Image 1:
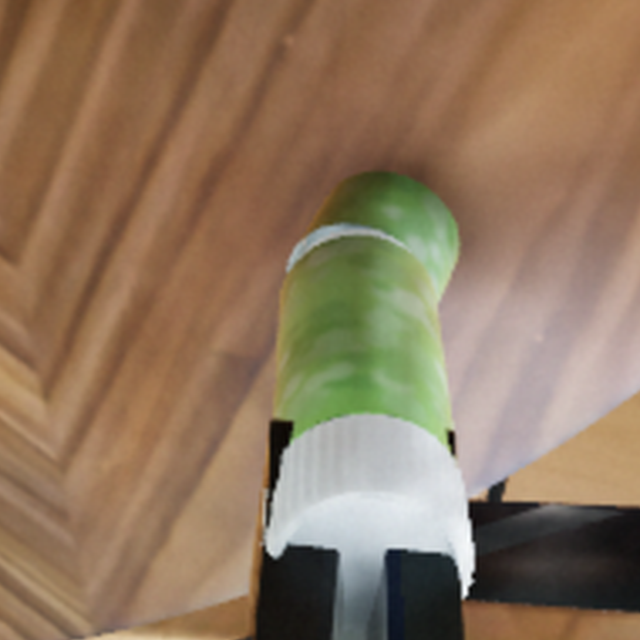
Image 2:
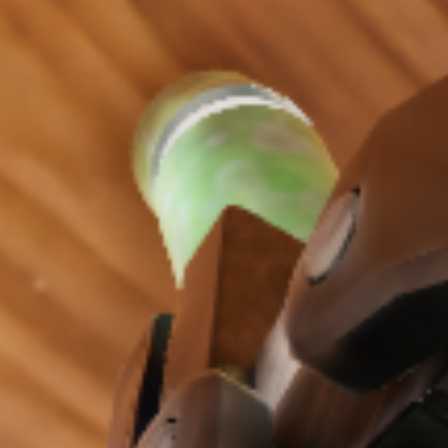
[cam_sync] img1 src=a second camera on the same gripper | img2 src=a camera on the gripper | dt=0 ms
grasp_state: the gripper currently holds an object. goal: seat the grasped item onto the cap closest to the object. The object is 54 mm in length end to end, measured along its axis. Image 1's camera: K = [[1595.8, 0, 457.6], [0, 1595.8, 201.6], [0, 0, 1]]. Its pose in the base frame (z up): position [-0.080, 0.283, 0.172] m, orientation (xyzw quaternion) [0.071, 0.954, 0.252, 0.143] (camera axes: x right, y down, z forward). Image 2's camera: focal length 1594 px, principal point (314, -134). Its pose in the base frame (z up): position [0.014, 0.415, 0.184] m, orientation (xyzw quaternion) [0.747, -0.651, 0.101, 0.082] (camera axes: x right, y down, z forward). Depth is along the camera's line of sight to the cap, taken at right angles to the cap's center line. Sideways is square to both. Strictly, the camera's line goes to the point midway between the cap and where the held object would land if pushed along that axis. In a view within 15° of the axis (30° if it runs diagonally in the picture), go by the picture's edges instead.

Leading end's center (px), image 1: (357, 286)
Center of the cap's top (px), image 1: (370, 267)
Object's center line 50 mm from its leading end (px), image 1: (362, 548)
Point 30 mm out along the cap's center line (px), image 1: (289, 422)
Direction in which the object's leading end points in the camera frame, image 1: [-0.06, -0.42, 0.90]
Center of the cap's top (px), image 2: (230, 164)
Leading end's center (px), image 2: (234, 163)
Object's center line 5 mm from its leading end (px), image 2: (244, 187)
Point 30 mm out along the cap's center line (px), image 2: (301, 224)
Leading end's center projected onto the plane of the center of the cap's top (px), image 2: (227, 158)
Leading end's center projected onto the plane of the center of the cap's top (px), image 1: (366, 270)
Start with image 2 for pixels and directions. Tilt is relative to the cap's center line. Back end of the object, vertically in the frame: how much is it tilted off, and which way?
18°, down
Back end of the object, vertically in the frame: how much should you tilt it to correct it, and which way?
18°, up
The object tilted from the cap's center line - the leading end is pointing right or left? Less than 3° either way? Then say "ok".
ok
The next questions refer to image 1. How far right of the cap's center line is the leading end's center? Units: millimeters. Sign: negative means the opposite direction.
-0.3
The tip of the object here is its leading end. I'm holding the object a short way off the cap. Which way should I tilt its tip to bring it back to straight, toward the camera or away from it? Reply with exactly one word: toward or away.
toward
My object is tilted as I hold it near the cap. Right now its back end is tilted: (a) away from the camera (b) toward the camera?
b
